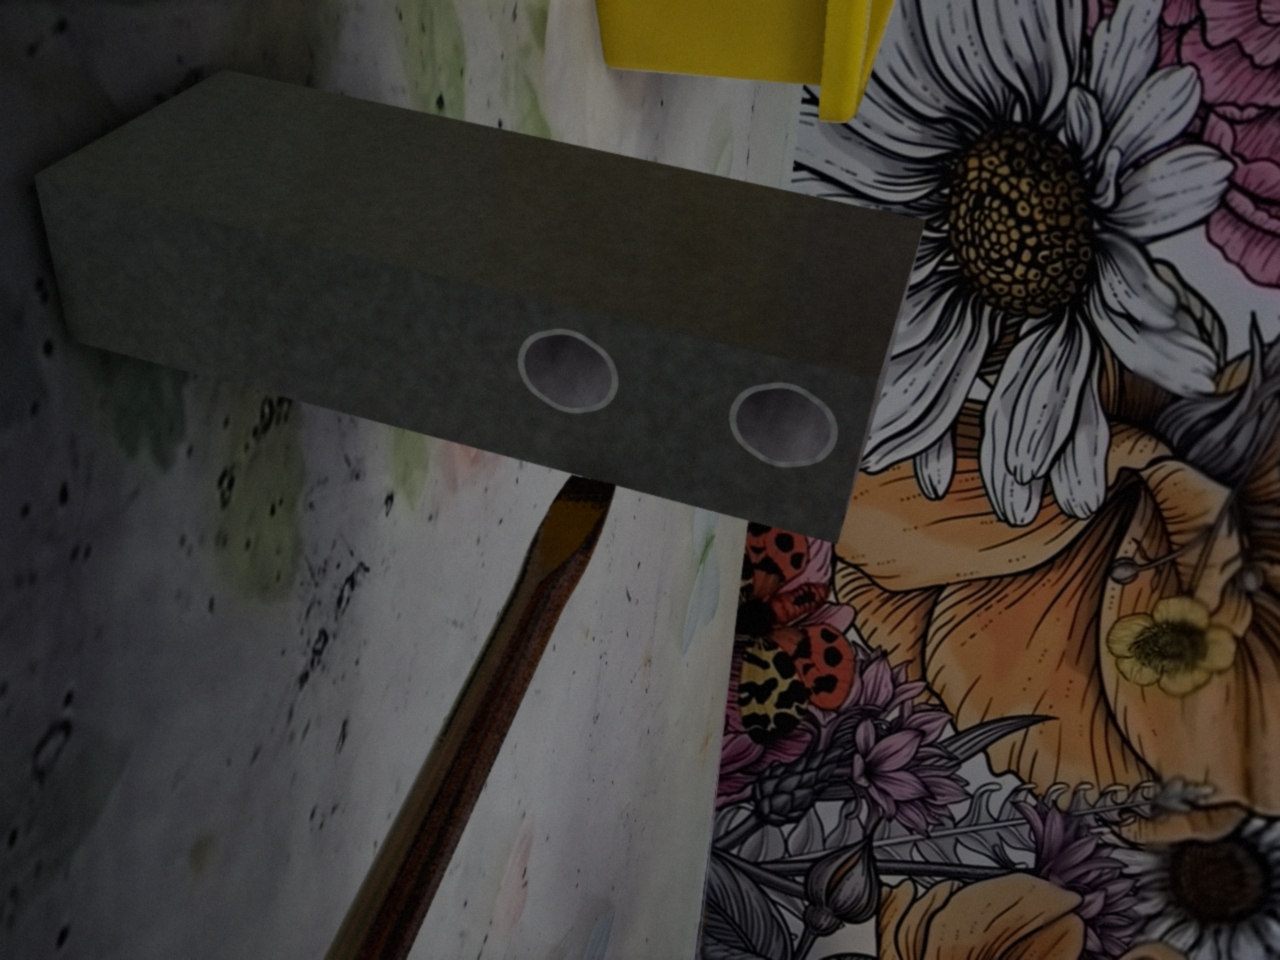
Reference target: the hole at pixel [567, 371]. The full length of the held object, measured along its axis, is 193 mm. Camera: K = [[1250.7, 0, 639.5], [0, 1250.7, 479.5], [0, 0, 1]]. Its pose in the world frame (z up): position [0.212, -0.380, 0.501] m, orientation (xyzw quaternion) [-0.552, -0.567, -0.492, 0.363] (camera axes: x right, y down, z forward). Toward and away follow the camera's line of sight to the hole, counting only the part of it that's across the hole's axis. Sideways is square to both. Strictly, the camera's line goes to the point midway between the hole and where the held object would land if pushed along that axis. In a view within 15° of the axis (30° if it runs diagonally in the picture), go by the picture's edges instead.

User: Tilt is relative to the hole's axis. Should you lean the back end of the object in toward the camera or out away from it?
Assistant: away
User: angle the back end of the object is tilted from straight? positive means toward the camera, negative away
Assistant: +4°
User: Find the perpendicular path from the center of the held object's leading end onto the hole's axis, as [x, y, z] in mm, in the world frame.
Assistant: [-2.6, -1.5, -8.7]
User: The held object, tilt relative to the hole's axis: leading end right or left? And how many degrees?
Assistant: 2° left
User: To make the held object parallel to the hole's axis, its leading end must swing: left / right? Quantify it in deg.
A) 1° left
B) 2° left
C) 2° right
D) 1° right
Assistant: C
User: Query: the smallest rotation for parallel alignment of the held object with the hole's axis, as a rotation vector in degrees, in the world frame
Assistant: [3, 2, 2]
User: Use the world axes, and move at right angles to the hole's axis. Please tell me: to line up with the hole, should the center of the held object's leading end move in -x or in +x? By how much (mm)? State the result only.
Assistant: 2.6 mm -x
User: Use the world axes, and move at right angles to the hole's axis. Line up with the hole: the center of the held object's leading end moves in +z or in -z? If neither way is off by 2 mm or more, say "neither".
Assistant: -z
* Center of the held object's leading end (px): (593, 482)
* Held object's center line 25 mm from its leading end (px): (521, 631)
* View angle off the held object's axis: 37°
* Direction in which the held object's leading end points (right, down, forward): [0.23, -0.54, 0.81]
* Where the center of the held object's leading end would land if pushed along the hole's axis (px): (638, 403)
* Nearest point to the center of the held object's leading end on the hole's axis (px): (515, 447)
